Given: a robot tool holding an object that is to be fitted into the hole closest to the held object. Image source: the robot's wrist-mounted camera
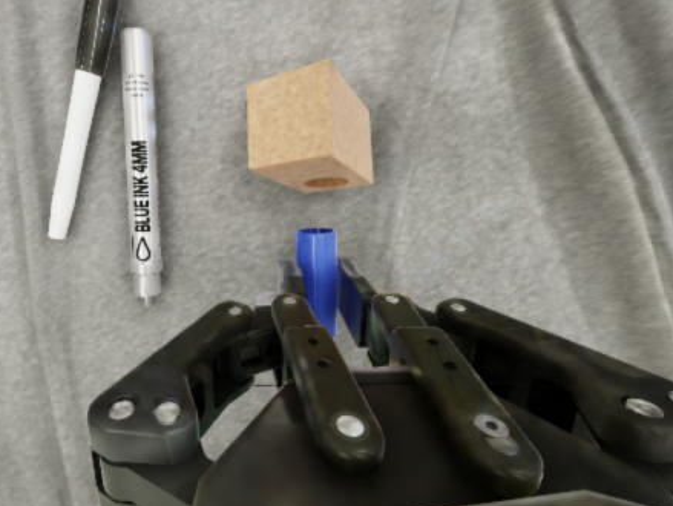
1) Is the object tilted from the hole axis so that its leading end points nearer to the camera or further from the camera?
nearer
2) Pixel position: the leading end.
(315, 230)
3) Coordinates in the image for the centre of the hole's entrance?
(325, 182)
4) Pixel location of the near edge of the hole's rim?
(325, 177)
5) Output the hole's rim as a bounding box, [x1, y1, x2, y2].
[302, 177, 348, 187]
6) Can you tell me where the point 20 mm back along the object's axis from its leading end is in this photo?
(316, 275)
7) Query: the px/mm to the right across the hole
2.4
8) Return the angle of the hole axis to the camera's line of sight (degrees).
77°
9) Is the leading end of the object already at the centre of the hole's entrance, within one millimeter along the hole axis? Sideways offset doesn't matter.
no
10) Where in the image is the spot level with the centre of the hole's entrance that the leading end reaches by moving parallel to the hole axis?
(314, 184)
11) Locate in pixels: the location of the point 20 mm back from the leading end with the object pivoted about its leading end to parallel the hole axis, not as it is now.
(317, 277)
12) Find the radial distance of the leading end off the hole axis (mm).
5.4 mm
